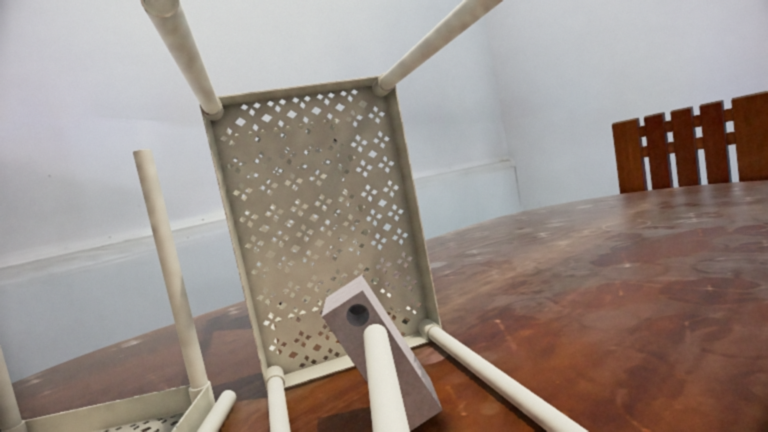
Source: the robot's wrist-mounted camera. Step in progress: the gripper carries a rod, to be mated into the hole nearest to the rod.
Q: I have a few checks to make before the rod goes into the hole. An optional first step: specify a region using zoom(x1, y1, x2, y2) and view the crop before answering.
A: zoom(300, 280, 410, 390)
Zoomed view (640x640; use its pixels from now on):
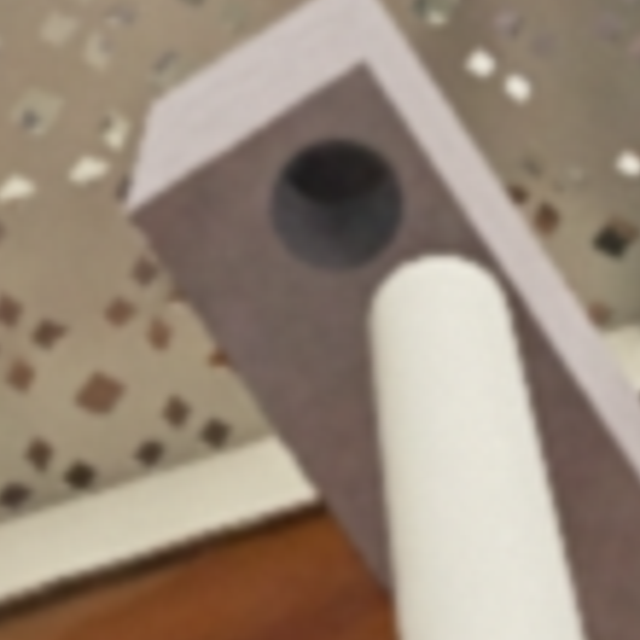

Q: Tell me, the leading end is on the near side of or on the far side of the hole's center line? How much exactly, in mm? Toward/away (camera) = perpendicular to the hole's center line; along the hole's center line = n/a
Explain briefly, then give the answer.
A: Leading end at (438, 321), hole at (336, 205)
Gap along the axis ≈ 34.7 mm
Pushed straight in, it lands at (425, 224)
Its miss has a component of 27.2 px to the far side
Scale that way ≈ 7.79 px/mm
Offset = 27.2 / 7.79 = 3.5 mm
So: Far side, 3.5 mm

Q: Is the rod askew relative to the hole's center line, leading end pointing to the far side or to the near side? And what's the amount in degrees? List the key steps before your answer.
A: If it were straight, the rod would be seen about 20° from end-on
It's seen about 25° from end-on
Its rear end leans 25 - 20 = 5° to the far side, so its leading end points to the near side
So: Near side, 5°
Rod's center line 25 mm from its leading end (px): (456, 427)
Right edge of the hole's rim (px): (403, 199)
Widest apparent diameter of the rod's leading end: 140 px
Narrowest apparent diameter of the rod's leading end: 130 px
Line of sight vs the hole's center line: 17°
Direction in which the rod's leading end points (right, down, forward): [-0.09, -0.16, 0.98]
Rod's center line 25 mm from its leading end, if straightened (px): (450, 408)
